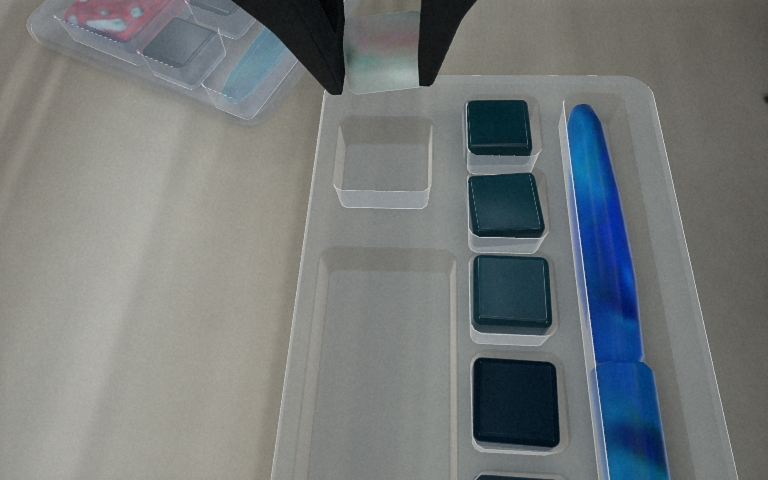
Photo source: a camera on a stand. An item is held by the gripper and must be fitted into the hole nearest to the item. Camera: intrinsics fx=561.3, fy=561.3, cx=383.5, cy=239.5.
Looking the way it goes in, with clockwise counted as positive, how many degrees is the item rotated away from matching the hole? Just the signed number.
-9
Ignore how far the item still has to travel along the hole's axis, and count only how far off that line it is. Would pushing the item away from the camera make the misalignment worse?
Yes
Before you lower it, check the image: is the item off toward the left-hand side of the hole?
No
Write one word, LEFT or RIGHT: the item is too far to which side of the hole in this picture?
RIGHT
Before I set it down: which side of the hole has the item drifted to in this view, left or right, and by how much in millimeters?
Right, 3 millimeters
